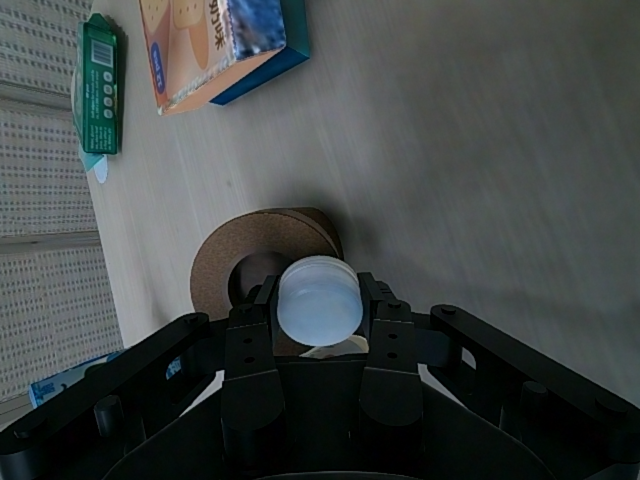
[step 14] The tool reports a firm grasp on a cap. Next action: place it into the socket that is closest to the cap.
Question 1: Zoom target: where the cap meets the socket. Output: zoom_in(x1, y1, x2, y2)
zoom_in(220, 180, 520, 480)
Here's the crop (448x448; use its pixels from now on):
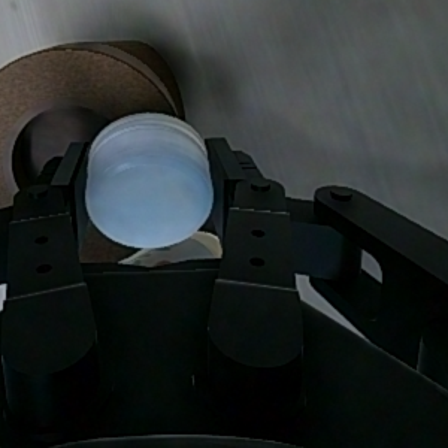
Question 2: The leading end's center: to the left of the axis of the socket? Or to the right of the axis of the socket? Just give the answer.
right
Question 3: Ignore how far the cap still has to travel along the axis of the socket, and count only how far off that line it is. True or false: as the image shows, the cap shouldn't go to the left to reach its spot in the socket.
False
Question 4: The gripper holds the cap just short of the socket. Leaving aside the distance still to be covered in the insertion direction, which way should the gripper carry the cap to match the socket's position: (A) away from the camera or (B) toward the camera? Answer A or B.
A
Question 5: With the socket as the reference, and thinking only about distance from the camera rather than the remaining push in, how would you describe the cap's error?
Closer to the camera than the target
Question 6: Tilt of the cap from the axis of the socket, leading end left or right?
left
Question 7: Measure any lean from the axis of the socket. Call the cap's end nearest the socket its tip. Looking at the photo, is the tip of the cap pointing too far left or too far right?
It's pointing too far left.
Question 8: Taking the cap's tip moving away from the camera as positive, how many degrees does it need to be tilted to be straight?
19°
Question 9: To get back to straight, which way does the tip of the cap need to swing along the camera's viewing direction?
Away from the camera
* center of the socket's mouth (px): (71, 164)
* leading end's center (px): (148, 163)
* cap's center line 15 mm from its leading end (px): (149, 192)
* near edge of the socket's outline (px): (85, 107)
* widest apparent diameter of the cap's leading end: 119 px
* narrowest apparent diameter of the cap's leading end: 95 px
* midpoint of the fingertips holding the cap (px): (148, 172)
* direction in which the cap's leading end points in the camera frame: [-0.03, -0.48, 0.88]
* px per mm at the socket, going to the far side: 2.6
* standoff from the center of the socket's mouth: 8.4 mm
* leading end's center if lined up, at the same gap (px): (67, 172)
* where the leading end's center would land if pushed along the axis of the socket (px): (148, 155)
